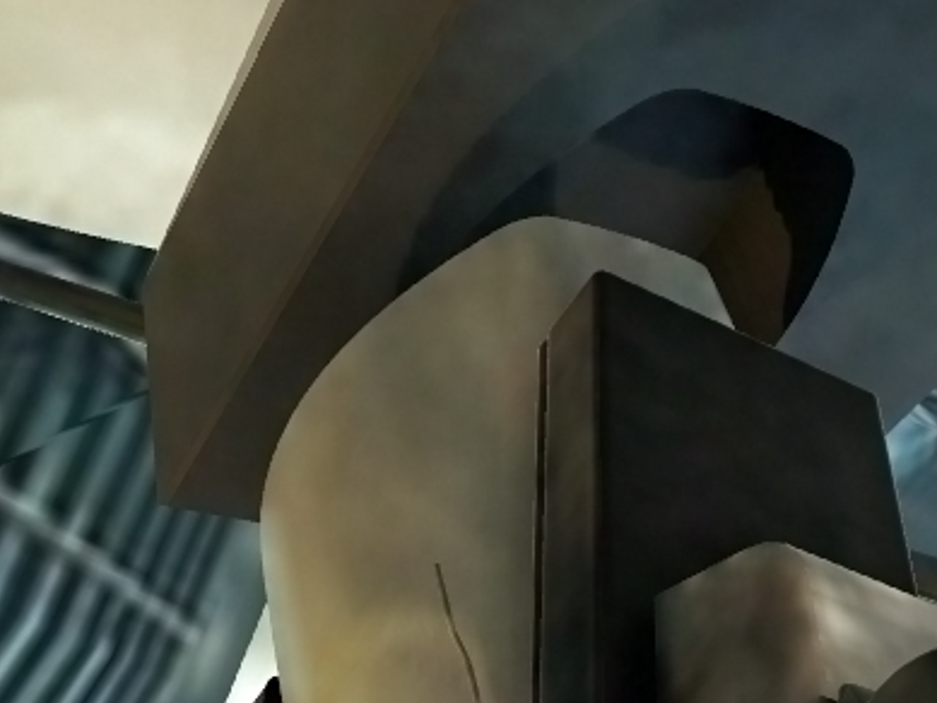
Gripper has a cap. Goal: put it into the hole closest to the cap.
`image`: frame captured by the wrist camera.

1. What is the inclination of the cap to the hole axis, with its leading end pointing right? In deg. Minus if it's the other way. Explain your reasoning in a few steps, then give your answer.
Leading end at (472, 436)
20 mm back along its center line: (526, 649)
If it were straight, that would be at (524, 648)
The difference has a component of 1.2 px right
At about 14.02 px/mm, that's 1.2 / 14.02 = 0.1 mm
Its rear end leans asin(0.1 / 20) = 0° that way
So: 0
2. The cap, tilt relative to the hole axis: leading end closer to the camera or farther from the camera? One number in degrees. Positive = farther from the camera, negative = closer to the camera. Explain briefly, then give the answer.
Leading end at (472, 436)
20 mm back along its center line: (526, 649)
If it were straight, that would be at (524, 648)
The difference has a component of 1.8 px farther from the camera
At about 7.31 px/mm, that's 1.8 / 7.31 = 0.2 mm
Its rear end leans asin(0.2 / 20) = 1° that way, so its leading end points closer to the camera
So: -1
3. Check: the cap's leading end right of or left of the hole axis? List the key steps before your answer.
Leading end at (472, 436), hole at (601, 329)
Gap along the axis ≈ 10.0 mm
Pushed straight in, it lands at (450, 346)
Its miss has a component of 150.0 px left
Scale that way ≈ 11.94 px/mm
Offset = 150.0 / 11.94 = 12.6 mm
So: Left
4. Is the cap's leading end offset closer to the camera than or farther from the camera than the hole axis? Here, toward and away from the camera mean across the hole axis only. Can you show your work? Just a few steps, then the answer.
Leading end at (472, 436), hole at (601, 329)
Gap along the axis ≈ 10.0 mm
Pushed straight in, it lands at (450, 346)
Its miss has a component of 26.9 px closer to the camera
Scale that way ≈ 8.01 px/mm
Offset = 26.9 / 8.01 = 3.4 mm
So: Closer
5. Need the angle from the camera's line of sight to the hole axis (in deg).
48 degrees
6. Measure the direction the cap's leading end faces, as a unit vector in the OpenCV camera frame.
[-0.18, -0.77, 0.61]
